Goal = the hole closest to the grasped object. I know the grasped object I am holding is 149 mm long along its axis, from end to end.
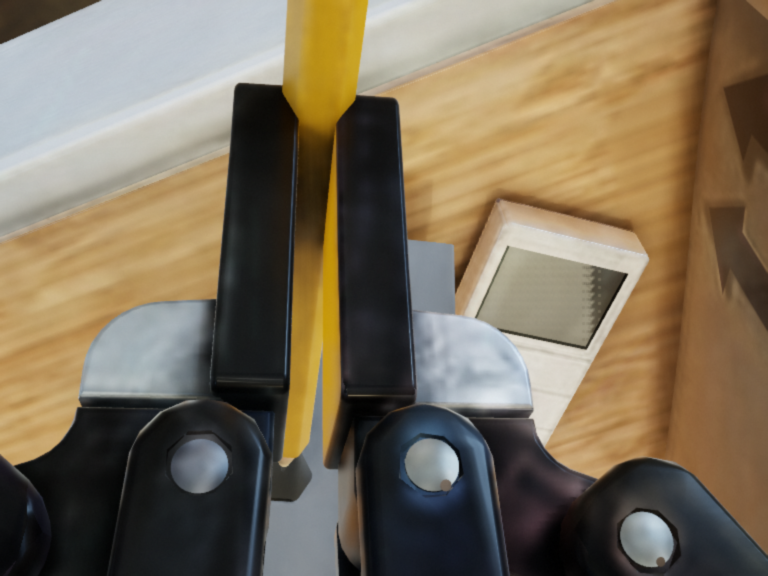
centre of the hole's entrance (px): x=281, y=474
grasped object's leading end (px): x=283, y=470
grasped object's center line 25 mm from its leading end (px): x=290, y=399
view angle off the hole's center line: 23°
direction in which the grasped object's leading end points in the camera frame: [-0.13, 0.63, 0.77]
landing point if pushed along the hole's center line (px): x=281, y=488

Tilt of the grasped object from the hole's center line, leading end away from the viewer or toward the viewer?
toward

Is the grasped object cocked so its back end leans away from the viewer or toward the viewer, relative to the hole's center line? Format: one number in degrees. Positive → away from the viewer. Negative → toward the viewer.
4

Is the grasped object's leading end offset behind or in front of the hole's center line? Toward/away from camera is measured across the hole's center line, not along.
in front
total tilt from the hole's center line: 4°
